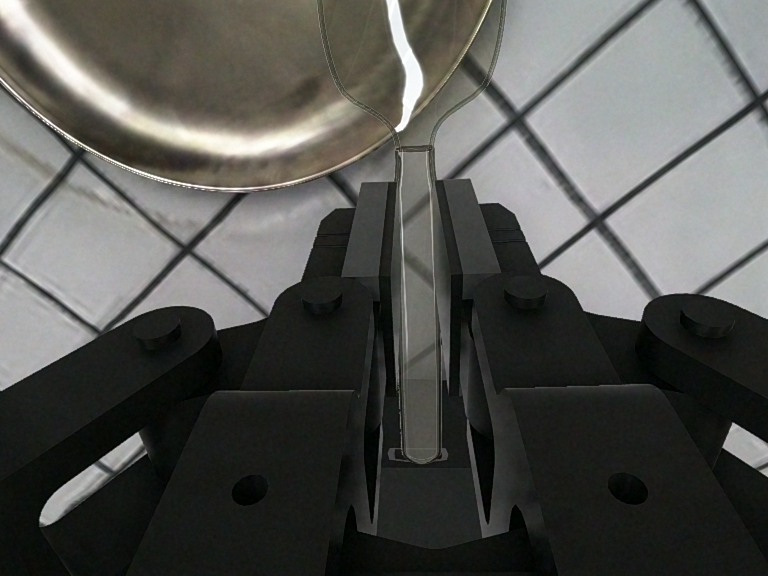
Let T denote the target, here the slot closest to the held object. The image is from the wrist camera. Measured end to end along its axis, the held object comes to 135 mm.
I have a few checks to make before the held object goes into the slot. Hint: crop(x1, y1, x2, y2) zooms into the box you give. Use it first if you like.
crop(340, 340, 530, 530)
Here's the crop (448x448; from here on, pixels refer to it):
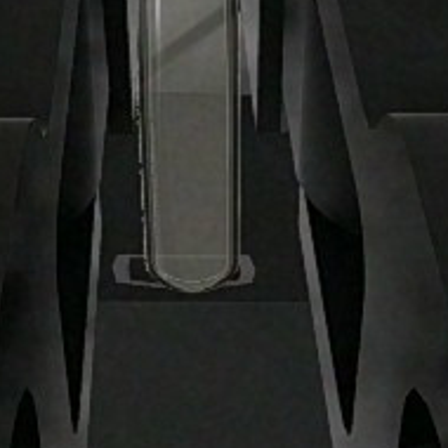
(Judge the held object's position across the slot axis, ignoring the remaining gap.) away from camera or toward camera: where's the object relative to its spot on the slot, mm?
toward camera, 4 mm
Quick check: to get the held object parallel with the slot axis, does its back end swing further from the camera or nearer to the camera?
Further
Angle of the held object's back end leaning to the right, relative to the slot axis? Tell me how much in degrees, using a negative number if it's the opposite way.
-1
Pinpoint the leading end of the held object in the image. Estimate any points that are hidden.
(193, 291)
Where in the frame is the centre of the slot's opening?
(183, 271)
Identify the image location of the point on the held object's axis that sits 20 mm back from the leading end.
(189, 159)
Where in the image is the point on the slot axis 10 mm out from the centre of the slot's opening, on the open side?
(183, 203)
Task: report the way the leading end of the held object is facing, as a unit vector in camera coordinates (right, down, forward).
[0.06, 0.86, 0.50]
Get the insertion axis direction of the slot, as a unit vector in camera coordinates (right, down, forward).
[0.03, 0.90, 0.43]
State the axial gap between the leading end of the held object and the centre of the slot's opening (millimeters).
1
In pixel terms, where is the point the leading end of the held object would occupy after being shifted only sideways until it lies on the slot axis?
(183, 267)
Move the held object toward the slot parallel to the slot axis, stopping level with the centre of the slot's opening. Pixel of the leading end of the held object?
(193, 295)
